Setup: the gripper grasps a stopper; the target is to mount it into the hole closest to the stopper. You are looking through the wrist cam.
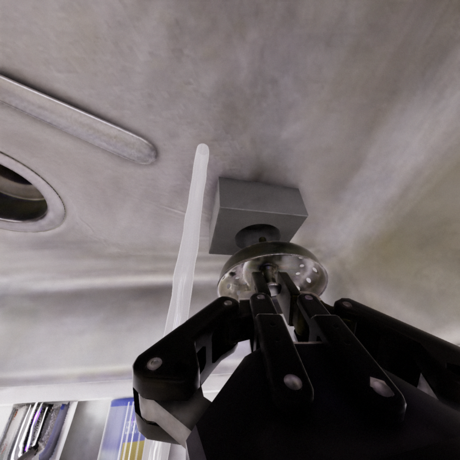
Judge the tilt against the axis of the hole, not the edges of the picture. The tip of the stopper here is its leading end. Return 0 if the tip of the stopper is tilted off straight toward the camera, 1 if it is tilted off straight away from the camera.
1
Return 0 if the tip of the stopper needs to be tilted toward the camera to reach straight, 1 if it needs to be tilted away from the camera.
0
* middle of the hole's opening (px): (257, 238)
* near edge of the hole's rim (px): (255, 224)
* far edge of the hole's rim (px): (259, 250)
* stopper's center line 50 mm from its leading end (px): (271, 287)
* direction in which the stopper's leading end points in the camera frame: [-0.02, -0.68, 0.73]
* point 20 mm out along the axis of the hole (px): (260, 258)
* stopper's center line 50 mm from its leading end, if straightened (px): (271, 292)
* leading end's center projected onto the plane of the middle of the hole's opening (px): (262, 238)
